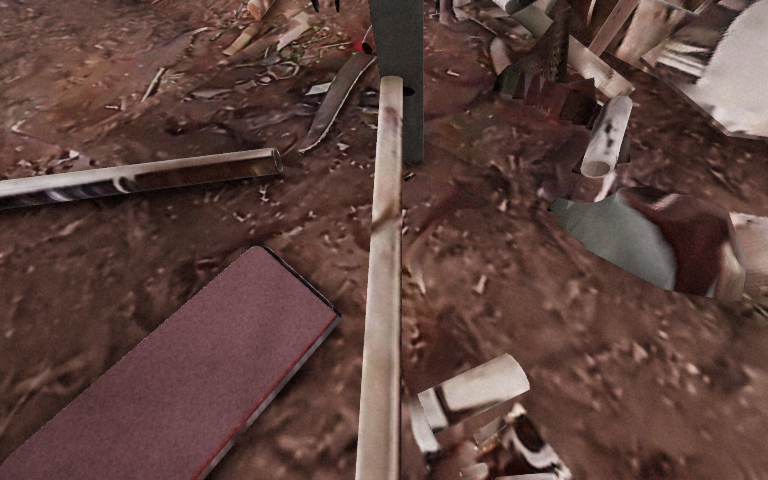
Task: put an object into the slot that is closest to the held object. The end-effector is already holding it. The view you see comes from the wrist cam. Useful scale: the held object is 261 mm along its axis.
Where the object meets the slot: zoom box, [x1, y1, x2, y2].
[330, 30, 430, 130]
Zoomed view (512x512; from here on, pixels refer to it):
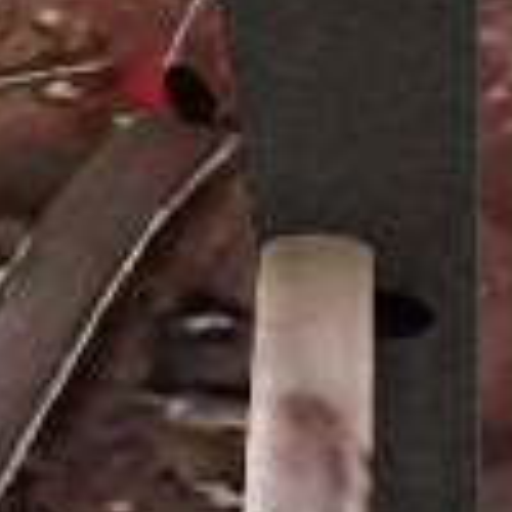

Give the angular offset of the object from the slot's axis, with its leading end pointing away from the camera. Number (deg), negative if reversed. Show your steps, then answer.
If it were straight, the object would be seen about 31° from end-on
It's seen about 32° from end-on
Its back end leans 32 - 31 = 1° farther from the camera, so its leading end points closer to the camera
Answer: -1

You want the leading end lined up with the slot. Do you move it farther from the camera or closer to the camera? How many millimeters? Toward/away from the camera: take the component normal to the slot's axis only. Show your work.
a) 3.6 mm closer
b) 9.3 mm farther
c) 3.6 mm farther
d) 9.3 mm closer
Leading end at (315, 250), slot at (373, 315)
Gap along the axis ≈ 1.1 mm
Pushed straight in, it lands at (316, 245)
Its miss has a component of 71.1 px closer to the camera
Scale that way ≈ 7.68 px/mm
Offset = 71.1 / 7.68 = 9.3 mm
Answer: b
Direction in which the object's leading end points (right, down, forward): [0.03, -0.90, 0.44]
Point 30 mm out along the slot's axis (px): (374, 471)
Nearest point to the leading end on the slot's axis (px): (373, 320)
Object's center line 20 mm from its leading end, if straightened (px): (313, 353)
